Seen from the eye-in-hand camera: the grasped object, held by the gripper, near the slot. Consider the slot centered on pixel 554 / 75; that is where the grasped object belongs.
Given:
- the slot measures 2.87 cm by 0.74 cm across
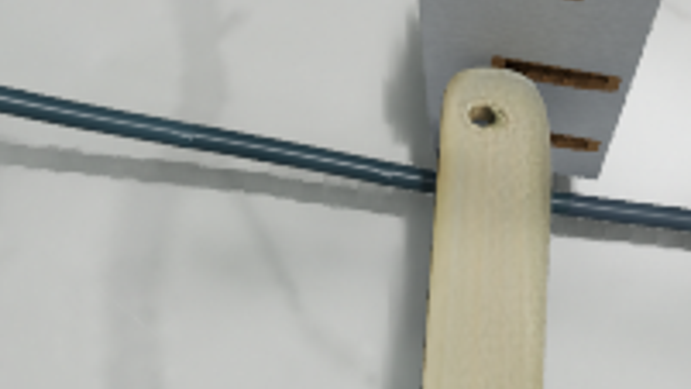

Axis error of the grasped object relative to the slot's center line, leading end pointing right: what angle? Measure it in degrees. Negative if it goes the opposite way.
-9

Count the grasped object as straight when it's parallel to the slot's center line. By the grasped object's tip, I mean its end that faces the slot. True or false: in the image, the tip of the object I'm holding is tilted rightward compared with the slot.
False
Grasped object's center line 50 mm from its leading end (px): x=492, y=230
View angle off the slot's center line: 56°
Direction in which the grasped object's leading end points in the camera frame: [0.00, -0.74, 0.67]

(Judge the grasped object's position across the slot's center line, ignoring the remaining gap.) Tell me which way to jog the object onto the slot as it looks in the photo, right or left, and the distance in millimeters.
Right, 16.3 millimeters

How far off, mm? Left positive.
16.3 mm
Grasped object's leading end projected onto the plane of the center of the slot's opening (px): x=495, y=67

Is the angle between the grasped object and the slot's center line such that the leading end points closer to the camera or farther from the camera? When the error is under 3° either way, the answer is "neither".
Farther
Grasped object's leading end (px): x=494, y=74
